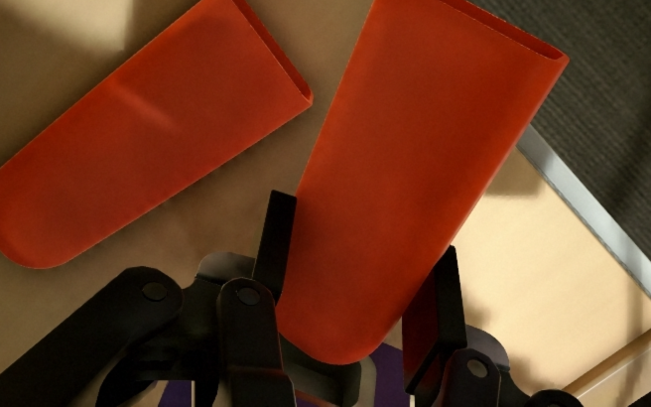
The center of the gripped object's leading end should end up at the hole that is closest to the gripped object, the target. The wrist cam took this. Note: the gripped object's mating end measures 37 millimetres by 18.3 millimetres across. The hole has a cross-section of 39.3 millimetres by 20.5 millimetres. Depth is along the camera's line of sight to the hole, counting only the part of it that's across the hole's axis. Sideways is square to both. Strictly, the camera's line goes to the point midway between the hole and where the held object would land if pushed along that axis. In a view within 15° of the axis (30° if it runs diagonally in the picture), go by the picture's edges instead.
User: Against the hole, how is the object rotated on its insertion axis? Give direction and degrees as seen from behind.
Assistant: Clockwise 23.8°
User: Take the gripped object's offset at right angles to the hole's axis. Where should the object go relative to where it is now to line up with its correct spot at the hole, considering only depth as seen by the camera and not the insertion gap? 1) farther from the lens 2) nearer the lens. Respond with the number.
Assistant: 2
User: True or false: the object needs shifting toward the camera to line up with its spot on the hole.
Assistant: True
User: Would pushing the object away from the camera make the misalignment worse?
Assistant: Yes
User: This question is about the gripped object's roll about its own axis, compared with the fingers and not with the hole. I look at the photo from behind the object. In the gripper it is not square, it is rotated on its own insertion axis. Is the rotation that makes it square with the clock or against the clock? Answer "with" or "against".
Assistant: against
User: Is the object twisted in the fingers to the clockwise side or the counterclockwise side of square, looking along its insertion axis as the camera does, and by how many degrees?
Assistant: the clockwise side, 27.2 degrees
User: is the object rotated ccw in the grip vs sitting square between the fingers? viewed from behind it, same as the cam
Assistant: no
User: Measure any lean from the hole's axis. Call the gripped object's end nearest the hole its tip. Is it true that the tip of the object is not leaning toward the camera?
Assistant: No
